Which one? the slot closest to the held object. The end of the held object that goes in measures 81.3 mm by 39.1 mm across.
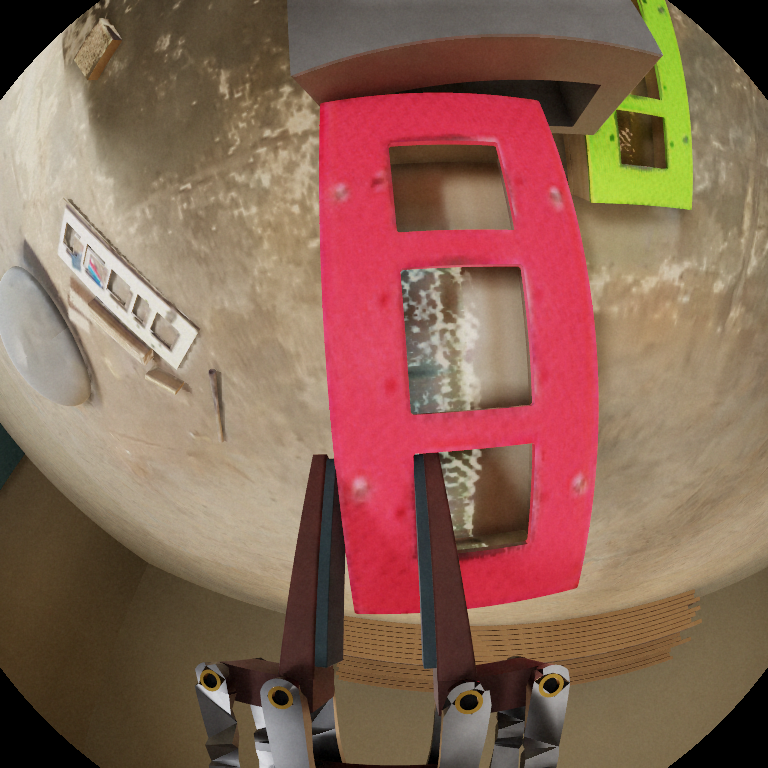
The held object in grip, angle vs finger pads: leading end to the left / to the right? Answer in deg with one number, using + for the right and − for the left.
0

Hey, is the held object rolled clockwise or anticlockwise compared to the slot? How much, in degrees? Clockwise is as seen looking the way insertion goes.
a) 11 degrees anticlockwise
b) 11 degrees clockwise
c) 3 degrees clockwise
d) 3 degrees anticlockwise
b

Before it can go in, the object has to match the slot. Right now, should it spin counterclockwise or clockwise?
counterclockwise

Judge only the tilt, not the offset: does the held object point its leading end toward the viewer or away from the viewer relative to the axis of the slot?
away

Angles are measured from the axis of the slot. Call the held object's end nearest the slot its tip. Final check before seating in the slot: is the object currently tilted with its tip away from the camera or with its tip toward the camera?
It is tilted with its tip 12° away from the camera.

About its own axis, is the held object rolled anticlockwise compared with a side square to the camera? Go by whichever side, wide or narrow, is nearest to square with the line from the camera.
no
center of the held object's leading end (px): (430,124)
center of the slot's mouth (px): (493,106)
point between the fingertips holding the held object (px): (377,475)
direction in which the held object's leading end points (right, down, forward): [-0.07, -1.00, -0.05]
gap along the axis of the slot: 6.6 mm
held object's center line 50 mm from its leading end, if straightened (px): (450,236)
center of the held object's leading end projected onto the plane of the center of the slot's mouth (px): (427,112)
